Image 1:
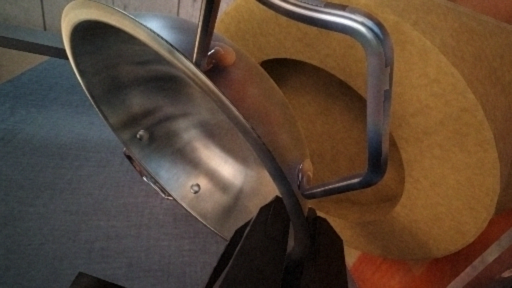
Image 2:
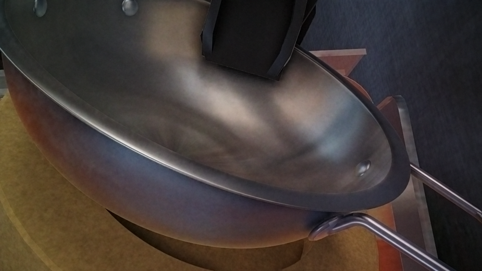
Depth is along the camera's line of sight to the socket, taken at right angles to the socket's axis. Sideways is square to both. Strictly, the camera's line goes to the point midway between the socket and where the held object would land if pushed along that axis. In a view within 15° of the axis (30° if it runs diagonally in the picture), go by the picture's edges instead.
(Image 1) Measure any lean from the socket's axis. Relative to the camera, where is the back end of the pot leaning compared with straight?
Toward the camera

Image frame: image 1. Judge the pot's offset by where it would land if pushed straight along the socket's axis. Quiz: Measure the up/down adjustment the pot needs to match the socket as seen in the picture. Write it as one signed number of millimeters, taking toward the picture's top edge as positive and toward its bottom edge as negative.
-29.5 mm

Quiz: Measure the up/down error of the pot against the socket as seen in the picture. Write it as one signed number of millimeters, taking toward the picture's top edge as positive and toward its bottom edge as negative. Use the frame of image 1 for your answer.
+29.5 mm

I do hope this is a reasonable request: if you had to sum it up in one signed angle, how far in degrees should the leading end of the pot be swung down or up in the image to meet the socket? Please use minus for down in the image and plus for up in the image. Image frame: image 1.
-5°
